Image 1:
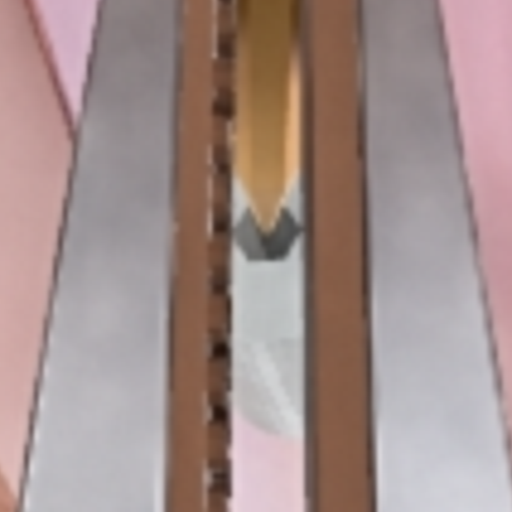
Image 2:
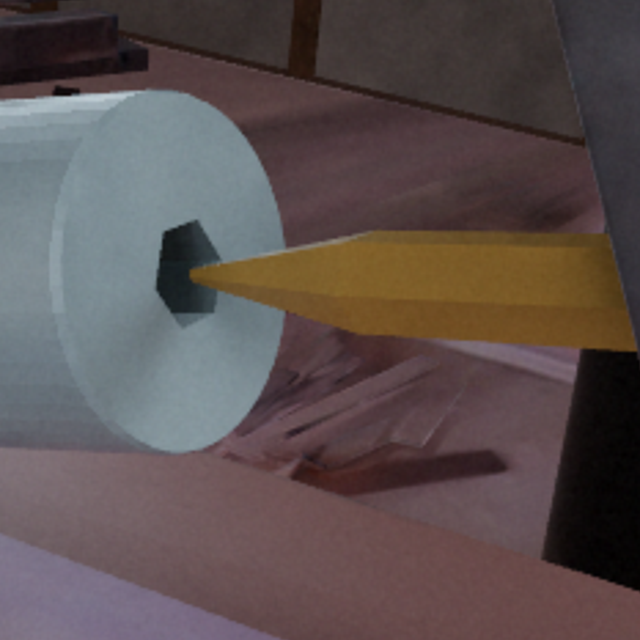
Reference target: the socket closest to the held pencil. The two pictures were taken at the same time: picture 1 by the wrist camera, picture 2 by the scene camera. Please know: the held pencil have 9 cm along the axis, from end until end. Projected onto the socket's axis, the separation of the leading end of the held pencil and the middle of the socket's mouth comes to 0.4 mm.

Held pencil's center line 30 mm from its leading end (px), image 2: [608, 291]
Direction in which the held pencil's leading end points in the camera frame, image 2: [-0.88, -0.05, 0.47]
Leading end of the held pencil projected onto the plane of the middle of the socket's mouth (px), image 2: [189, 274]
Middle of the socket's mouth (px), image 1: [266, 232]
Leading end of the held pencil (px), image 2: [194, 274]
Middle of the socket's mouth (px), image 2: [189, 273]
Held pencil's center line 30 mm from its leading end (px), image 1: [267, 72]
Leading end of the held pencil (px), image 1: [266, 230]

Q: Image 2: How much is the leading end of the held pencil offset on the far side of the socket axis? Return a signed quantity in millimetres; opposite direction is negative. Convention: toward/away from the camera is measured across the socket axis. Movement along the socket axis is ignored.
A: 0.0

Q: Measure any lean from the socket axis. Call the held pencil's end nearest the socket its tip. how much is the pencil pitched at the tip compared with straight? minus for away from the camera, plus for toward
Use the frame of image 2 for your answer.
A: -9°

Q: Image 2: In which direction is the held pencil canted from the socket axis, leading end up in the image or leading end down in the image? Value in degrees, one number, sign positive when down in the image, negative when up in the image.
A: -2

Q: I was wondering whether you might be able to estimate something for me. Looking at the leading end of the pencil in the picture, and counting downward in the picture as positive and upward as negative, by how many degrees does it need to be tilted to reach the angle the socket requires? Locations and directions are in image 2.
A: +2°
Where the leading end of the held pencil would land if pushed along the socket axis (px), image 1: [266, 231]

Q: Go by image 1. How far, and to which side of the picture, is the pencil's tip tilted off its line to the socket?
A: 9° to the left
